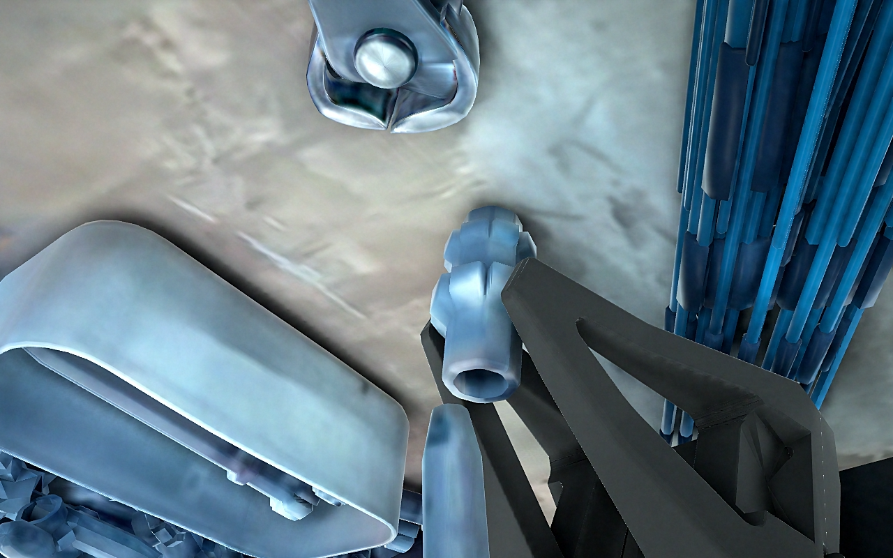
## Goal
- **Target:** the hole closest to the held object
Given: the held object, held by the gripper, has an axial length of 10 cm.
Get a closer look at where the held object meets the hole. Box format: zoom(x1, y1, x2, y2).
zoom(240, 178, 620, 558)
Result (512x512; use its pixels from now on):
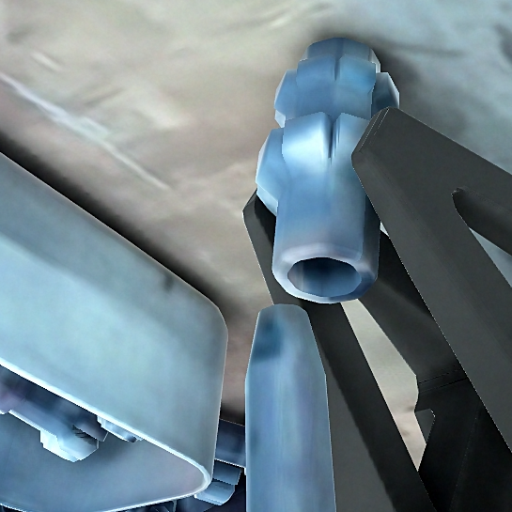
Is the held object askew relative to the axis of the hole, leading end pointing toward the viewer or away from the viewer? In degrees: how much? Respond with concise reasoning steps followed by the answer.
If it were straight, the held object would be seen about 60° from end-on
It's seen about 61° from end-on
Its back end leans 61 - 60 = 1° away from the viewer, so its leading end points toward the viewer
Answer: toward, 1 degree
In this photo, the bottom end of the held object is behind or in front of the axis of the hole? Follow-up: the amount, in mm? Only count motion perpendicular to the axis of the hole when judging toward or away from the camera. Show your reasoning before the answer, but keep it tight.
Leading end at (282, 316), hole at (324, 277)
Gap along the axis ≈ 9.4 mm
Pushed straight in, it lands at (287, 257)
Its miss has a component of 17.0 px toward the viewer
Scale that way ≈ 3.83 px/mm
Offset = 17.0 / 3.83 = 4.4 mm
Answer: in front, 4.4 mm
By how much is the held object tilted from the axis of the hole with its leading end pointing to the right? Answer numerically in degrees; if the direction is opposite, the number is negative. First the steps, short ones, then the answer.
Leading end at (282, 316)
20 mm back along its center line: (289, 462)
If it were straight, that would be at (269, 461)
The difference has a component of 20.0 px to the right
At about 8.25 px/mm, that's 20.0 / 8.25 = 2.4 mm
Its back end leans asin(2.4 / 20) = 7° that way, so its leading end points to the left
Answer: -7
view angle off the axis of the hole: 58 degrees
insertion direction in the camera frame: [0.08, -0.76, 0.64]
